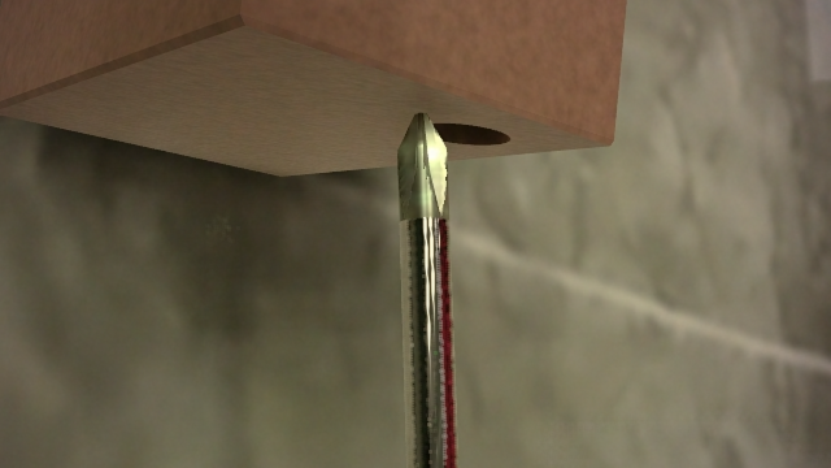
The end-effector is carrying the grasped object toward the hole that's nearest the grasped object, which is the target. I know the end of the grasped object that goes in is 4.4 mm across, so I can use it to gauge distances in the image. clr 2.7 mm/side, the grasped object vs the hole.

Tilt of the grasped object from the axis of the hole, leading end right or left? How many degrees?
left, 8.2°
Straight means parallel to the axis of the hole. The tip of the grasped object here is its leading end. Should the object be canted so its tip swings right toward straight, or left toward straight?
Right
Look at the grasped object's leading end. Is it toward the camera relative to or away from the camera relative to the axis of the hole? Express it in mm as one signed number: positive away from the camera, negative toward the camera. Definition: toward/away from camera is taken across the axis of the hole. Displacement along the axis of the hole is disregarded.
-12.2
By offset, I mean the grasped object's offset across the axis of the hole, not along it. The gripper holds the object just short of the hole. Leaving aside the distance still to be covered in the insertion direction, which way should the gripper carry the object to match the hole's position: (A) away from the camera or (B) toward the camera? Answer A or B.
A
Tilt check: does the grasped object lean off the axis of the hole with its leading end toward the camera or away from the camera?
away
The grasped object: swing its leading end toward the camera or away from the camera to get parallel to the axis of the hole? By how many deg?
toward, 3.4°
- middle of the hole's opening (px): (462, 134)
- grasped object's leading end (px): (420, 114)
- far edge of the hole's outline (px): (460, 144)
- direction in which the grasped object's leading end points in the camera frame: [-0.03, -0.99, 0.16]
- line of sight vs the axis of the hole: 78.2°
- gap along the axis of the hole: 1.1 mm
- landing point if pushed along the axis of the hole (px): (422, 101)
